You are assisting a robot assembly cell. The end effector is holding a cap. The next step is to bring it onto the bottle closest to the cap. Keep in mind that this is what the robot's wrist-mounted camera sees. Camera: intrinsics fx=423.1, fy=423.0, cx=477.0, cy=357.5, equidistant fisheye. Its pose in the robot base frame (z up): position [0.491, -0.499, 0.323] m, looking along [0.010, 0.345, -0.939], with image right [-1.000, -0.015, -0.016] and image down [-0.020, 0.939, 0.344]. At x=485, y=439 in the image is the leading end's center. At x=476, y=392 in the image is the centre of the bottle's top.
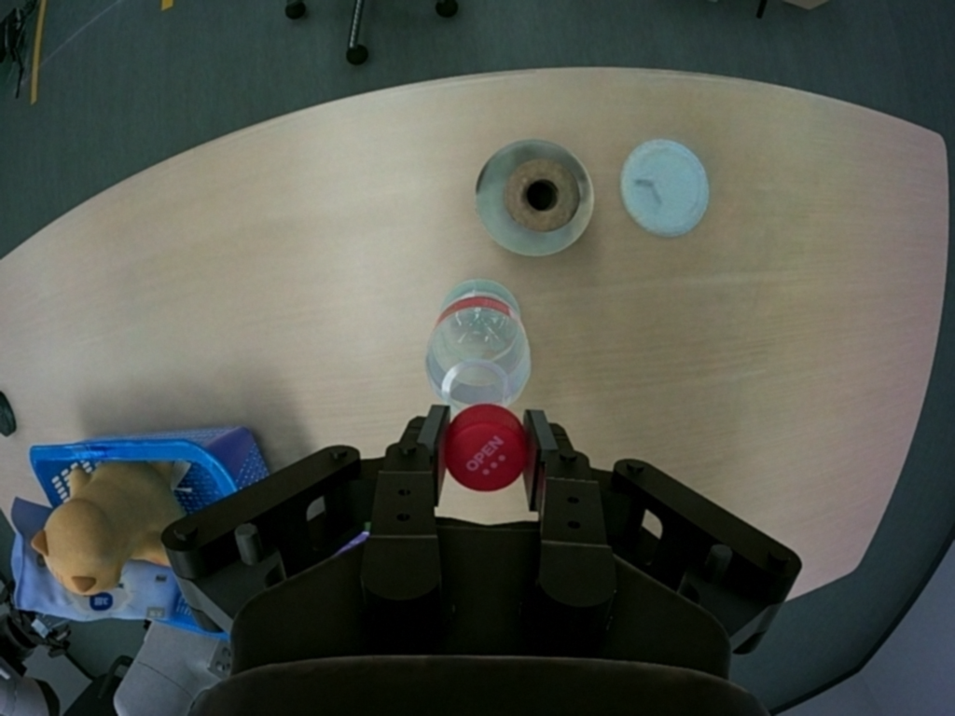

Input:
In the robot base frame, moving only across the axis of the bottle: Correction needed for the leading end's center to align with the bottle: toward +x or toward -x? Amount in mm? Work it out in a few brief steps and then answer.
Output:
Move to the right ≈ -4.1 mm, along [-1.00, 0.00, 0.00]
Move away from the viewer ≈ -0.5 mm, along [0.00, 1.00, 0.00]
x: -4.1 × -1.0 + -0.5 × 0.0 = 4.1 mm
So: 4.1 mm +x
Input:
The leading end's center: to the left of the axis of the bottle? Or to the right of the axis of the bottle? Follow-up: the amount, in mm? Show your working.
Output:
Leading end at x=485, y=439, bottle at x=476, y=392
Gap along the axis ≈ 40.5 mm
Pushed straight on, it lands at x=485, y=393
Its miss has a component of 9.1 px to the right
Scale that way ≈ 2.2 px/mm
Offset = 9.1 / 2.2 = 4.1 mm
So: 4.1 mm right
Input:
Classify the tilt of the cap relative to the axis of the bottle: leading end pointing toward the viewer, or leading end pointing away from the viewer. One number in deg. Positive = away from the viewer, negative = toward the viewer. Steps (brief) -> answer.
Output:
Leading end at x=485, y=439
10 mm back along its center line: x=485, y=452
If it were straight, that would be at x=485, y=454
The difference has a component of 1.3 px toward the viewer
At about 2.39 px/mm, that's 1.3 / 2.39 = 0.5 mm
Its tail end leans asin(0.5 / 10) = 3° that way, so its leading end points away from the viewer
So: 3
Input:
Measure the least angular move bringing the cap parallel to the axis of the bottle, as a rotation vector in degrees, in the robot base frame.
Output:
[-3, -1, 0]
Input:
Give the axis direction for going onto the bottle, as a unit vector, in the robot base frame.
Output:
[0.00, 0.00, -1.00]
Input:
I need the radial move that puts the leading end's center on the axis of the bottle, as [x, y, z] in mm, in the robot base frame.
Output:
[4.1, -0.5, 0.0]
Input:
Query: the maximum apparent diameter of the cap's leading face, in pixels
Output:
78
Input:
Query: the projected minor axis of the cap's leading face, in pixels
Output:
68
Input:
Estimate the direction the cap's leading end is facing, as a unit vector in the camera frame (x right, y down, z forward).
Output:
[0.03, -0.29, 0.96]
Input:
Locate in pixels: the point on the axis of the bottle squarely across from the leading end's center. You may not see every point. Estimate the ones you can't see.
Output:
x=474, y=438
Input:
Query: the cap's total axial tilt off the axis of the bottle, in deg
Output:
3
